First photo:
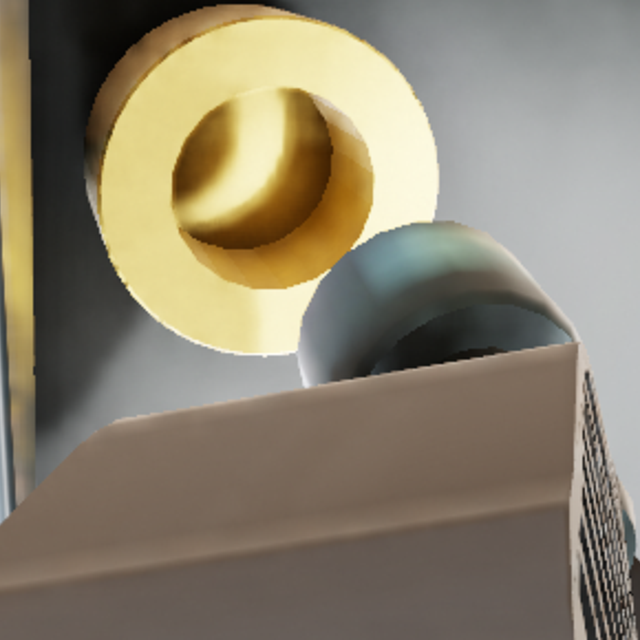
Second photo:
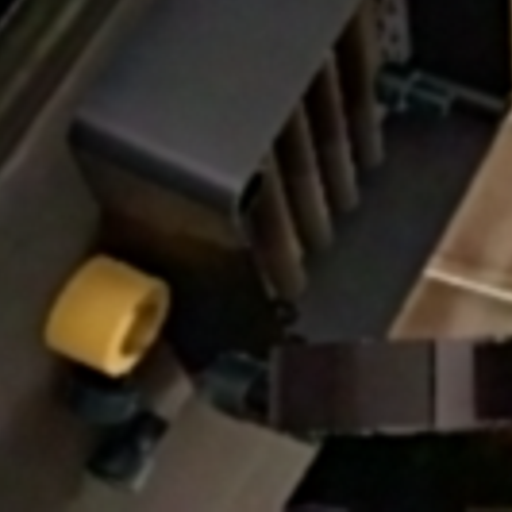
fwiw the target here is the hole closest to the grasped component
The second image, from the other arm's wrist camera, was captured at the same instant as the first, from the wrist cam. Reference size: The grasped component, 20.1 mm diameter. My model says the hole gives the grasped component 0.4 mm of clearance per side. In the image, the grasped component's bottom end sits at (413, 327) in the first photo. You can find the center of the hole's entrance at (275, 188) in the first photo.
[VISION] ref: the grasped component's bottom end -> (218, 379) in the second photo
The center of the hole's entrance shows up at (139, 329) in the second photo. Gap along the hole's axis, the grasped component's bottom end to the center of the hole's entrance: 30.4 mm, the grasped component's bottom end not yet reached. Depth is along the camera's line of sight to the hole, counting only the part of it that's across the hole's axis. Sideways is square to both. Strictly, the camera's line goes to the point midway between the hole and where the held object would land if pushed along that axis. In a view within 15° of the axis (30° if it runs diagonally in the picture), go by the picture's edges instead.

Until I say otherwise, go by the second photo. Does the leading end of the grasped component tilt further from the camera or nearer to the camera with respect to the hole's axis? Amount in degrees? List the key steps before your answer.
If it were straight, the grasped component would be seen about 75° from end-on
It's seen about 63° from end-on
Its tail end leans 75 - 63 = 12° nearer to the camera, so its leading end points further from the camera
Answer: 12° further

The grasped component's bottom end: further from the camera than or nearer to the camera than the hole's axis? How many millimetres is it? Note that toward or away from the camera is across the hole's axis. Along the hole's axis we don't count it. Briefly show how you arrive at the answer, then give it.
The second photo: leading end at (218, 379), hole at (139, 329)
The first photo: leading end at (413, 327), hole at (275, 188)
Let g be the gap along the axis, d the offset away from the second photo's camera, and s the offset downward in the second photo
s ≈ 4.4 mm
In the second photo it looks 26.9 mm out along the axis: 0.95 g + 0.3 d = 26.9
In the first photo it looks 16.3 mm out along the axis: 0.27 g - 0.78 d + 0.56 s = 16.3
Solving: g = 30.6 mm, d = -7.2 mm
Answer: 7.2 mm nearer
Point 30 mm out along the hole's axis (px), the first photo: (347, 256)
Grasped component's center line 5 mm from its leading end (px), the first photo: (432, 357)
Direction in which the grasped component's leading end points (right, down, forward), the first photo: [-0.31, -0.33, 0.89]
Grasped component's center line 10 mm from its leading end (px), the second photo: (247, 390)
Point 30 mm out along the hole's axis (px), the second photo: (229, 369)
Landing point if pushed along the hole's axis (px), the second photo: (125, 338)
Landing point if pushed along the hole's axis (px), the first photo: (327, 246)

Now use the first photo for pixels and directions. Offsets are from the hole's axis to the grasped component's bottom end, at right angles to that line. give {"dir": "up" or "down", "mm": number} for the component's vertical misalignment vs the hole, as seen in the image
{"dir": "down", "mm": 6.4}
